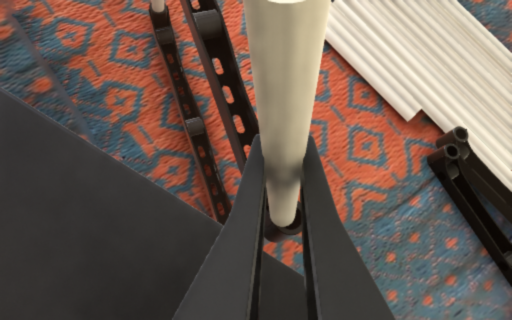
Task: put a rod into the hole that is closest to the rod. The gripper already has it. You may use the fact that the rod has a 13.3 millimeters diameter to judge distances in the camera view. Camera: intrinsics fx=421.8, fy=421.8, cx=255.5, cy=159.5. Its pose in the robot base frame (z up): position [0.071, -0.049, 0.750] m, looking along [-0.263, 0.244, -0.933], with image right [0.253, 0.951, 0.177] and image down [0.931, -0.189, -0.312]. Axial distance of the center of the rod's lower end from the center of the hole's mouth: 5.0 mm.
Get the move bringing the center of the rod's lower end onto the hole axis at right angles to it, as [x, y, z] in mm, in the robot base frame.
[2.0, 5.3, 0.0]
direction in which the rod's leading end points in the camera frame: [0.06, 0.32, 0.95]
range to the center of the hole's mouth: 23.3 cm

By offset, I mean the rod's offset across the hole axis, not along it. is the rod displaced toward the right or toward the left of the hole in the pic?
toward the left
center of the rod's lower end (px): (282, 214)

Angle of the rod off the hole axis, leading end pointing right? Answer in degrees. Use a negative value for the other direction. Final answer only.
13

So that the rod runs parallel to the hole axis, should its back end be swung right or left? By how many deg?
right, 13°
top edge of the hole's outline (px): (290, 205)

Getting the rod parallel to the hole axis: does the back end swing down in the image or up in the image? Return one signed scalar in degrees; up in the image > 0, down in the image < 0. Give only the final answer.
0

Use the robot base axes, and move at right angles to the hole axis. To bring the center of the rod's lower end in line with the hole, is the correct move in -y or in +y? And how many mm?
+y, 5 mm
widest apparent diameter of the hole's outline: 25 px
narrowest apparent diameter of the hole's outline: 23 px

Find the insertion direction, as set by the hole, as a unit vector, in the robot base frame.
[0.00, 0.00, -1.00]
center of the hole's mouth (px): (290, 217)
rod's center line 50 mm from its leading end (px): (283, 191)

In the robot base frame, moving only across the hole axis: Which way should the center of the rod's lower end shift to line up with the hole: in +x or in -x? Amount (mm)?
+x, 2 mm
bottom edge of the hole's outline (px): (290, 229)
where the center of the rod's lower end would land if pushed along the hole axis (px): (280, 216)
